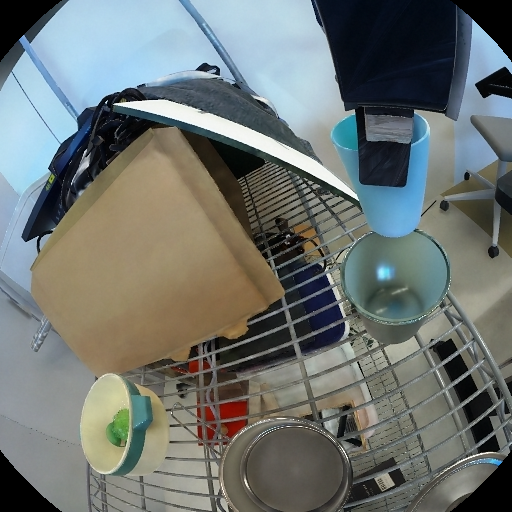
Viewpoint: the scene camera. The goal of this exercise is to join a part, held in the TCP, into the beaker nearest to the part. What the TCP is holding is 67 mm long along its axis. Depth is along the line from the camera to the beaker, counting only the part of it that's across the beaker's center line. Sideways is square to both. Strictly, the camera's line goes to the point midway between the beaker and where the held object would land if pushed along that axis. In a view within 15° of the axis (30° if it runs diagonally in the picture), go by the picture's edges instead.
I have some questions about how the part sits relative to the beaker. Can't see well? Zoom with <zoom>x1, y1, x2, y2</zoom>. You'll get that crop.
<zoom>260, 170, 510, 420</zoom>
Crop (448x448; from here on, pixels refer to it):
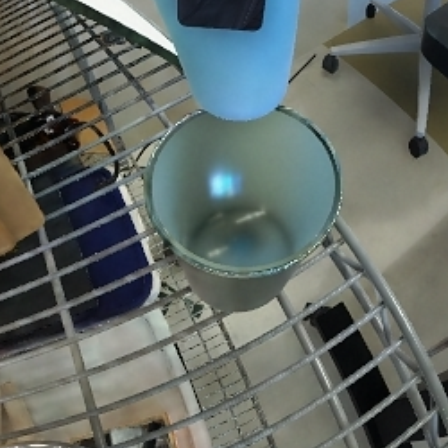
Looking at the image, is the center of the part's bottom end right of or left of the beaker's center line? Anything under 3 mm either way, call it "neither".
neither
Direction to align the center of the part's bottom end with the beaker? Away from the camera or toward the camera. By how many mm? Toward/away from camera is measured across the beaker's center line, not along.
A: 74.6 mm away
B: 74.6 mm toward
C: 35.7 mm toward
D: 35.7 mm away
C
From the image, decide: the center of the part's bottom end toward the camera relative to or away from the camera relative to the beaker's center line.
Away
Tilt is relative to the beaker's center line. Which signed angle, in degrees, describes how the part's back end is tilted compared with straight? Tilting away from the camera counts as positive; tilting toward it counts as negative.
-5.2°
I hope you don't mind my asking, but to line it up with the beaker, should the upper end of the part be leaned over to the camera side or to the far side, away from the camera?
Far side
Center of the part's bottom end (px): [238, 81]
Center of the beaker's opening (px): [243, 174]
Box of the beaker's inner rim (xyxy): [147, 101, 339, 271]
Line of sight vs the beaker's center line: 36.0°
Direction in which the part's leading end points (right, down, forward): [0.48, 0.55, 0.68]
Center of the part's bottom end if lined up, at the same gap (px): [243, 155]
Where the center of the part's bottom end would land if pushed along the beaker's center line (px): [240, 101]
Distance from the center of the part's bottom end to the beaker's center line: 35.7 mm
